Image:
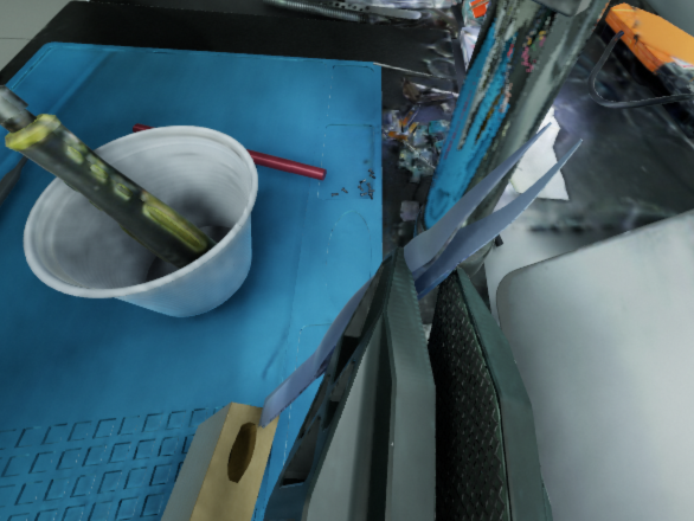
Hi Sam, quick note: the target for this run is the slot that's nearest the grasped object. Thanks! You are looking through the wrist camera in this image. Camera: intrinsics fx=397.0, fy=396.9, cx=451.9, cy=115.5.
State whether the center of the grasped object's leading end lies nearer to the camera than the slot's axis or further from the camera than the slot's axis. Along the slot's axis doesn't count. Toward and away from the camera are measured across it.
further

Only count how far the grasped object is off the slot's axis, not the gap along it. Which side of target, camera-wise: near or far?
Far.

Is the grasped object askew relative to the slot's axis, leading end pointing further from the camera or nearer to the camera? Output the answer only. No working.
nearer

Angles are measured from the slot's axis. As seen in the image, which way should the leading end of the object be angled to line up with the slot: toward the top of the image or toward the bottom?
top
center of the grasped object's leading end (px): [263, 412]
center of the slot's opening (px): [242, 450]
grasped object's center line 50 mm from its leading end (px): [333, 349]
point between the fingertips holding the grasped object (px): [420, 258]
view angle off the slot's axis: 18 degrees
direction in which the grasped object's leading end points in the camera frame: [-0.59, 0.67, 0.45]
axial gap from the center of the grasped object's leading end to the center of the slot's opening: 2 mm
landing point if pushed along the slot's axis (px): [261, 413]
